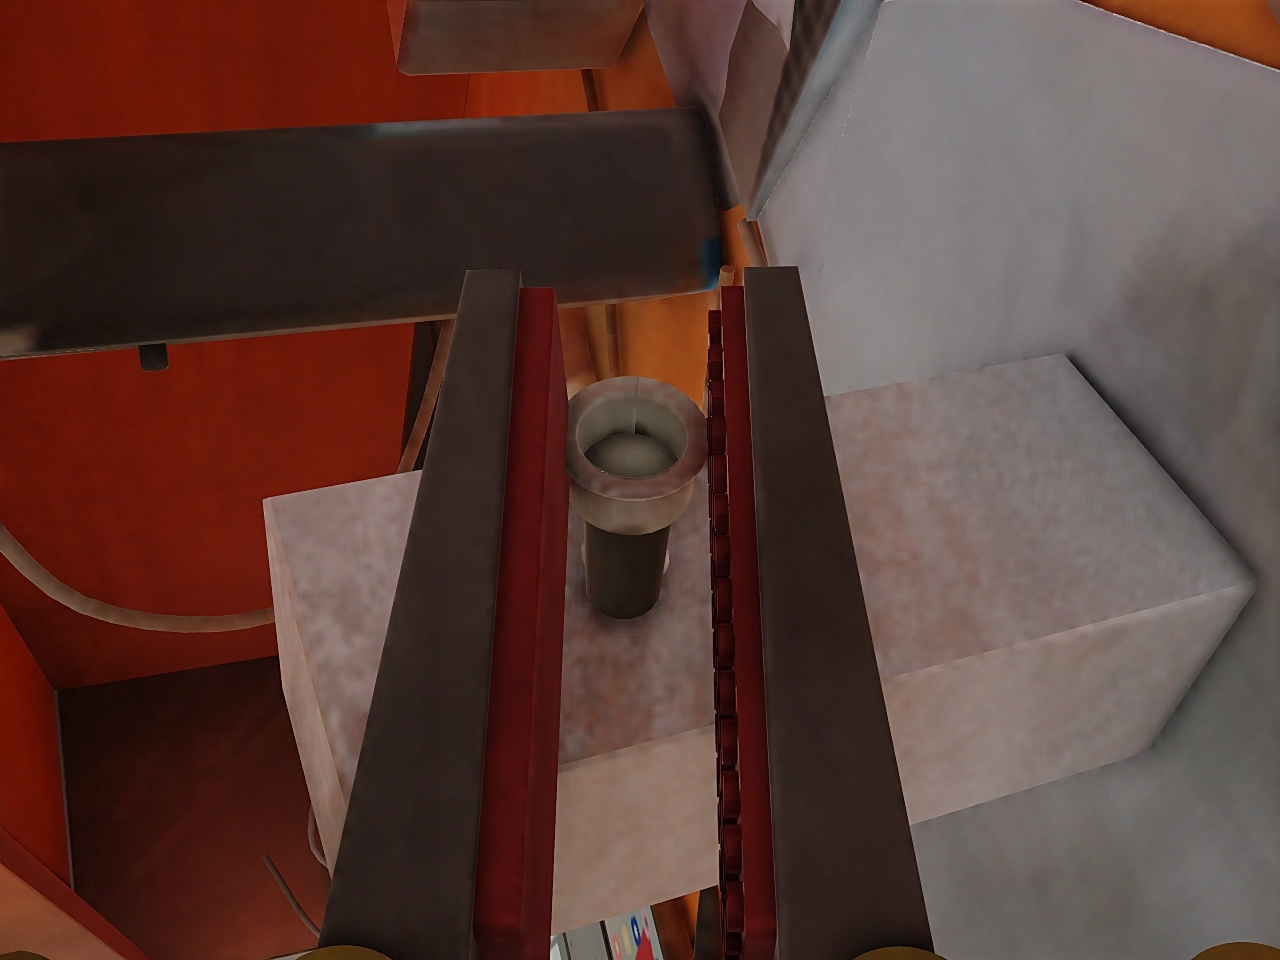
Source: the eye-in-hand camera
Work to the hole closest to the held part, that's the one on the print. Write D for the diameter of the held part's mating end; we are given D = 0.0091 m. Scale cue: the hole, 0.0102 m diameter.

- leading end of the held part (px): (622, 590)
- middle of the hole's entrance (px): (625, 554)
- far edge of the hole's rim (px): (631, 522)
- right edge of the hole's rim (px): (669, 562)
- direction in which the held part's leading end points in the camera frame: [-0.04, 0.61, 0.79]
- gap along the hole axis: 1.6 mm
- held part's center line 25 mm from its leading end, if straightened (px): (651, 427)
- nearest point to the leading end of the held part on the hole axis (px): (627, 544)
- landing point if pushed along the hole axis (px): (621, 599)
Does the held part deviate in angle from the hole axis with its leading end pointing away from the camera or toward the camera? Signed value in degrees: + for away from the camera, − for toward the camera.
7
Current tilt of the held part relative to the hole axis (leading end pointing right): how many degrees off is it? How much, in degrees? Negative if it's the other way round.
4
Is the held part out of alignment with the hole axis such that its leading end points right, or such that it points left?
right
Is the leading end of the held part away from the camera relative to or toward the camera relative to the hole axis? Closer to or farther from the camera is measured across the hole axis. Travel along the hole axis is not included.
toward
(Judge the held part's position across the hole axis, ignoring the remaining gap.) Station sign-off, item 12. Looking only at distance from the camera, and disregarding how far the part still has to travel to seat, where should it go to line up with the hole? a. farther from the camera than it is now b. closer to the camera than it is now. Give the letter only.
a
